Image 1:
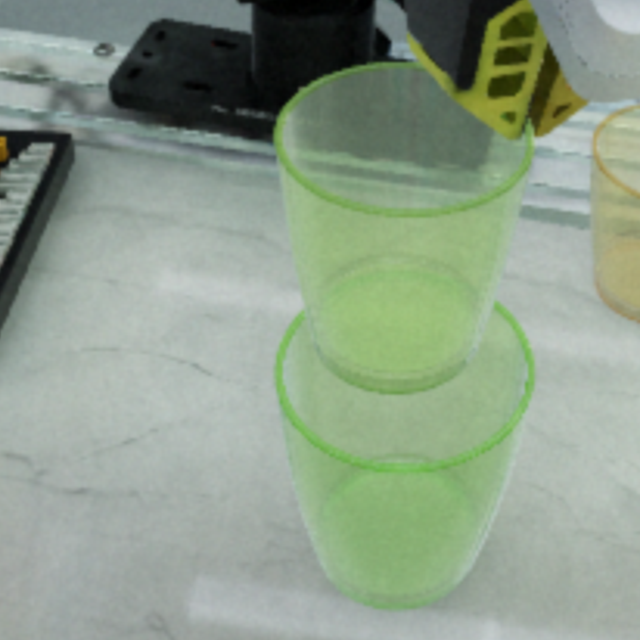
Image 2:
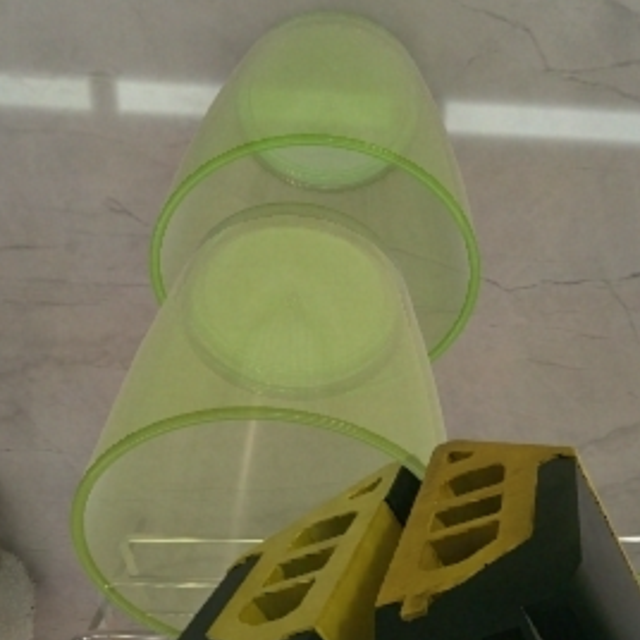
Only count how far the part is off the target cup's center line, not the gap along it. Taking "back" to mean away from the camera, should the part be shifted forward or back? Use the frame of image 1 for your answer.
forward
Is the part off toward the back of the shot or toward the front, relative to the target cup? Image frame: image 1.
Toward the back
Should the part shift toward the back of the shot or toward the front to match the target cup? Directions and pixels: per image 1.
Toward the front
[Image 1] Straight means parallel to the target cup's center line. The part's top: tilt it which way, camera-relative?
Toward the camera.
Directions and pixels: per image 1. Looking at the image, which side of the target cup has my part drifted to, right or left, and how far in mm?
Left, 3.6 mm
